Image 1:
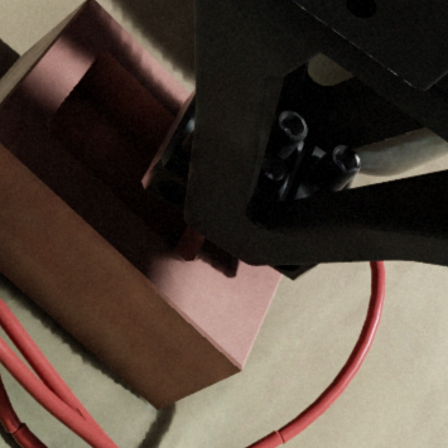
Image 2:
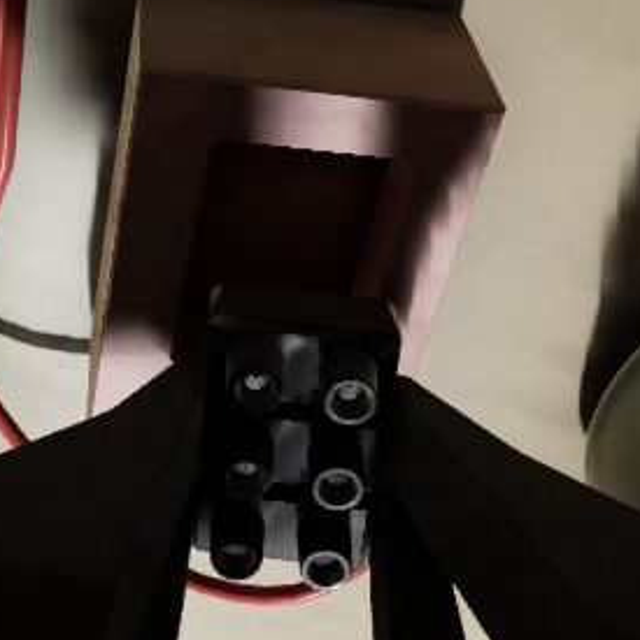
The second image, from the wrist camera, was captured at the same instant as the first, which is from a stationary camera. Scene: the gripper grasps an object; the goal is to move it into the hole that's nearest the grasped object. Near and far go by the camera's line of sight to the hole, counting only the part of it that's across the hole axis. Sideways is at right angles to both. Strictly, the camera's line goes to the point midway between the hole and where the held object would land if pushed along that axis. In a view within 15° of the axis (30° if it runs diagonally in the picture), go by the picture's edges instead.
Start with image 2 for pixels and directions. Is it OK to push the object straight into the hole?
Not yet. Swing the object's tail end 3° right and 14° away from the camera, pivoting on its leading end. Turn it 4° clockwise, as seen from its tail end. Shift the object 1.9 mm right and 15.8 mm towards the camera. Then slide it straight in.

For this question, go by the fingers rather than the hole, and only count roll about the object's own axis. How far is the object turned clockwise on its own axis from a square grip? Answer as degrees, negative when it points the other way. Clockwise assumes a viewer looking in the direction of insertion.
0

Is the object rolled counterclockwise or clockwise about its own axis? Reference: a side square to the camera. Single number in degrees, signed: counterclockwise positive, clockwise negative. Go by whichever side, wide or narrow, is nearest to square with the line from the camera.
-7
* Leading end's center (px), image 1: (238, 192)
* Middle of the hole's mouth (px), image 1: (146, 154)
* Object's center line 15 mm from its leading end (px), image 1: (279, 150)
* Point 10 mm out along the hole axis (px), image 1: (183, 129)
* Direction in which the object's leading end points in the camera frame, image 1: [-0.47, 0.51, 0.72]
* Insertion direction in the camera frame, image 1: [-0.68, 0.44, 0.59]
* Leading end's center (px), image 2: (289, 404)
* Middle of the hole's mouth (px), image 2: (286, 269)
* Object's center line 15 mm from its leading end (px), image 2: (291, 476)
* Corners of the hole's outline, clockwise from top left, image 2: (210, 138), (419, 161), (351, 383), (167, 366)
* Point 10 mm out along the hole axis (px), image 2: (294, 326)
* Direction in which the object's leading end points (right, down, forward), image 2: [0.08, -0.35, 0.93]
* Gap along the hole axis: 5.8 mm
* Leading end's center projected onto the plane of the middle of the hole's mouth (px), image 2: (284, 370)
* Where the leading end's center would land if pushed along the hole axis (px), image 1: (216, 205)

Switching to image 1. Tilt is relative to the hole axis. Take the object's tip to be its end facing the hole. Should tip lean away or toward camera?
toward

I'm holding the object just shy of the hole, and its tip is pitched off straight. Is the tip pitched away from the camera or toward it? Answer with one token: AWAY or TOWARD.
AWAY
